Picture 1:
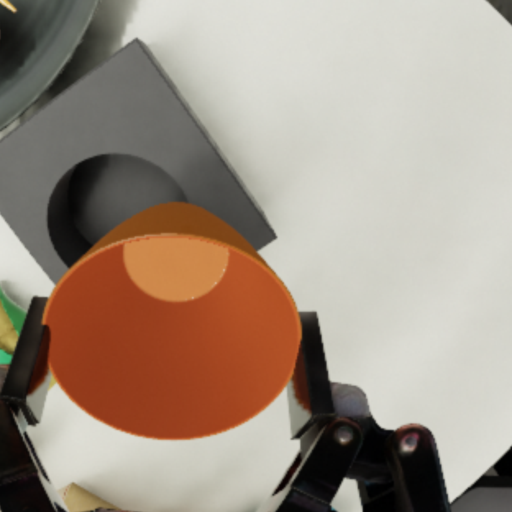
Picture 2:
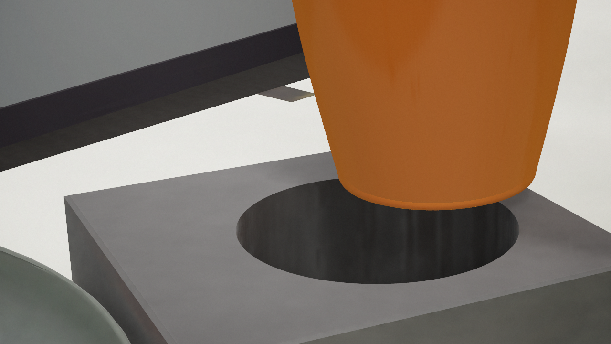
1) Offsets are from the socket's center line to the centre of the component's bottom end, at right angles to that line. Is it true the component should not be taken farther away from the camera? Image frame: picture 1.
Yes
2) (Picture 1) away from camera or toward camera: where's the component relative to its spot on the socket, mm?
away from camera, 6 mm
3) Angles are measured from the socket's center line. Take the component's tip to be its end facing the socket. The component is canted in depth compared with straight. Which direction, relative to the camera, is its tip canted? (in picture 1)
Away from the camera
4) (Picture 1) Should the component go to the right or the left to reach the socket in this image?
The left
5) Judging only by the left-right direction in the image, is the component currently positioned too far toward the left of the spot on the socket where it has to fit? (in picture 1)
No
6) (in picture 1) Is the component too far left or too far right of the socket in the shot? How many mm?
Right, 29 mm
